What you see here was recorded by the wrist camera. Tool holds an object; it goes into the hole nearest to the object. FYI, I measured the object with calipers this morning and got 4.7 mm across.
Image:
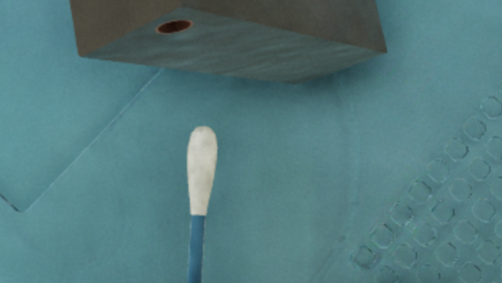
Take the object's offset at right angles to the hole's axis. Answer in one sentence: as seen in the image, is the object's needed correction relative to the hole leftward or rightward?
Its needed correction is leftward.
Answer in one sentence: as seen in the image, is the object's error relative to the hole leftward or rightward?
Its error is rightward.
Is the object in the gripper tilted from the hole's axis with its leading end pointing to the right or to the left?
right
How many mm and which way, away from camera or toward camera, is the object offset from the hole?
2 mm away from the camera.
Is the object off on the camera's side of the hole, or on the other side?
the other side
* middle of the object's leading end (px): (203, 125)
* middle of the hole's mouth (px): (174, 26)
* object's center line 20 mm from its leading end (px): (196, 250)
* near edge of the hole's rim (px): (173, 21)
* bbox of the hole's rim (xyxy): [157, 20, 190, 33]
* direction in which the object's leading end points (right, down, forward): [0.07, -0.98, 0.17]
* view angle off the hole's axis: 71°
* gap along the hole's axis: 0.017 m
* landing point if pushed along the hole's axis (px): (185, 28)
